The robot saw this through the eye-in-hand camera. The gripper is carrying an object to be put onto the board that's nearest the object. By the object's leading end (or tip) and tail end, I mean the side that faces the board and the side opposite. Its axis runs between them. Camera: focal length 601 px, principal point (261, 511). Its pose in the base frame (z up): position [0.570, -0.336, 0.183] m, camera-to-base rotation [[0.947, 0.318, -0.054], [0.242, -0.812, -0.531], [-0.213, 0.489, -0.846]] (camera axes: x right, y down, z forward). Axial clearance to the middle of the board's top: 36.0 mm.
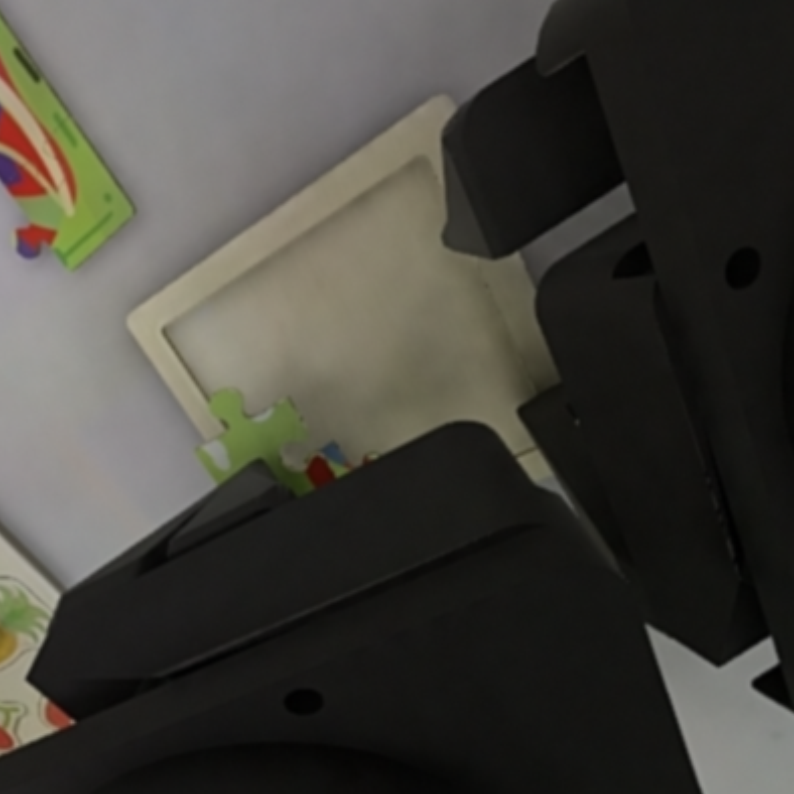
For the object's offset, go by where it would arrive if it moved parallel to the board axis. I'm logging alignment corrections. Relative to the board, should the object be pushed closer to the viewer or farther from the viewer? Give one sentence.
It should be pushed closer to the viewer.

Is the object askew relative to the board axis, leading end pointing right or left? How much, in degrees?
left, 7°

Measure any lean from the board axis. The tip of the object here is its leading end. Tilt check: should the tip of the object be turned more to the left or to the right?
right

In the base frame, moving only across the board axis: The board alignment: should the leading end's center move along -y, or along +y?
+y

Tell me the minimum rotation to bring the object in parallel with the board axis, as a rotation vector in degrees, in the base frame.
[3, -7, 0]

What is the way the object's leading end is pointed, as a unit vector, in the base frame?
[-0.12, -0.04, -0.99]

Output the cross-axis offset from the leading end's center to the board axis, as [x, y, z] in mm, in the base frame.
[15.0, 18.2, 0.0]

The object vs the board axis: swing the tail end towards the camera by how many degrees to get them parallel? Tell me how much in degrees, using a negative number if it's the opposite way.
-3

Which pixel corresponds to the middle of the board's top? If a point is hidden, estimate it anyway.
(354, 380)

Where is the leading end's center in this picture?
(269, 466)

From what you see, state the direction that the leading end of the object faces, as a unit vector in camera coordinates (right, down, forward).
[0.09, -0.49, 0.87]

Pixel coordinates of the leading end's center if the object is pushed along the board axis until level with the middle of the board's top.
(292, 418)
